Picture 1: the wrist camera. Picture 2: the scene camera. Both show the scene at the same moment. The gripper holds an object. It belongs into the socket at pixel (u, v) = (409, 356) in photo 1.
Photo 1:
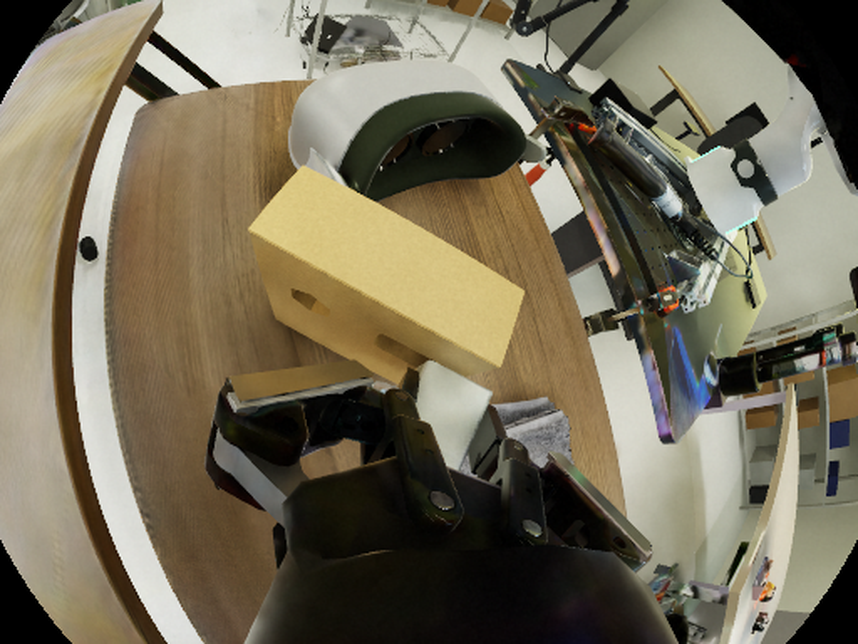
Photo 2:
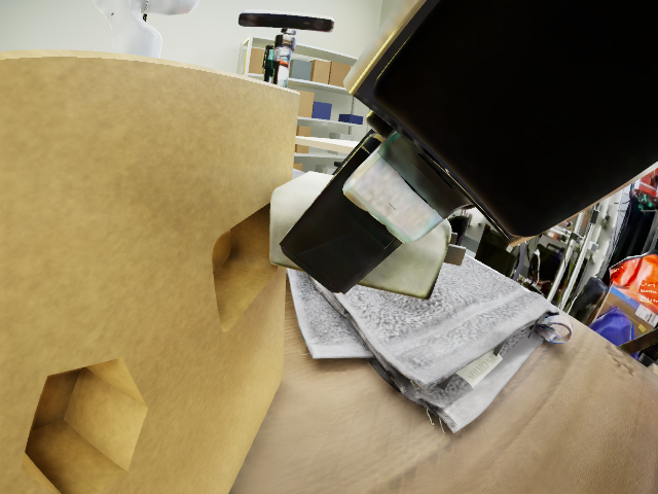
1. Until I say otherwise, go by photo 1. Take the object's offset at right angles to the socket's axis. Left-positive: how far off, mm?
-25.7 mm

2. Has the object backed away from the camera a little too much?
Yes

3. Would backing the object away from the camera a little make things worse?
Yes

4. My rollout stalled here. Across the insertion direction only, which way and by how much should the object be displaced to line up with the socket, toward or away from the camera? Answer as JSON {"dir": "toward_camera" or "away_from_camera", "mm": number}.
{"dir": "toward_camera", "mm": 1.8}
